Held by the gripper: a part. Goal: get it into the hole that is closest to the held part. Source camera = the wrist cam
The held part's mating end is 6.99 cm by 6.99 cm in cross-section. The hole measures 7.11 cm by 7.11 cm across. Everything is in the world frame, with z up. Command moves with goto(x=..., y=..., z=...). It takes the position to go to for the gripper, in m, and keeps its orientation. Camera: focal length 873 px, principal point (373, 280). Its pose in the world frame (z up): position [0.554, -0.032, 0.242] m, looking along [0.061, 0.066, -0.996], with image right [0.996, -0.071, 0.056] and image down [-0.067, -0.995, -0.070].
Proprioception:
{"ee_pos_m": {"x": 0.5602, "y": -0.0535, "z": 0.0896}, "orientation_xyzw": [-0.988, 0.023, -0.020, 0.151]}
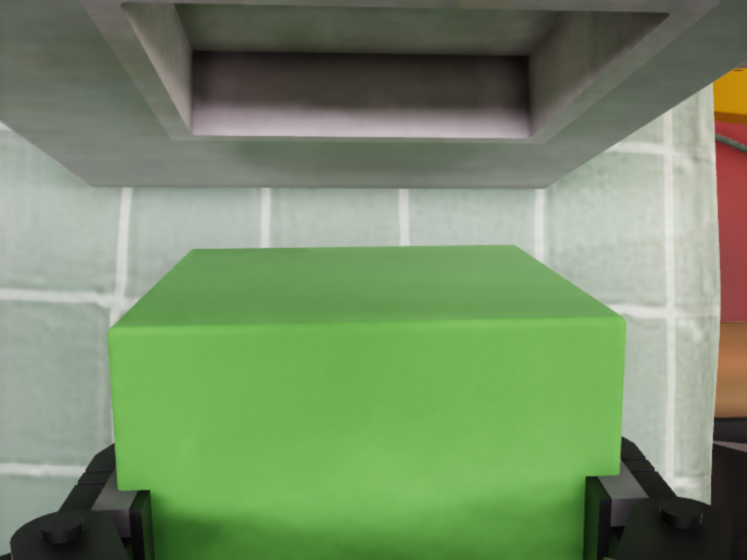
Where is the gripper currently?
{"x": 0.5602, "y": -0.0535, "z": 0.0896}
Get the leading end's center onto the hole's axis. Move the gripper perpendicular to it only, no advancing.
goto(x=0.5631, y=-0.0537, z=0.0957)
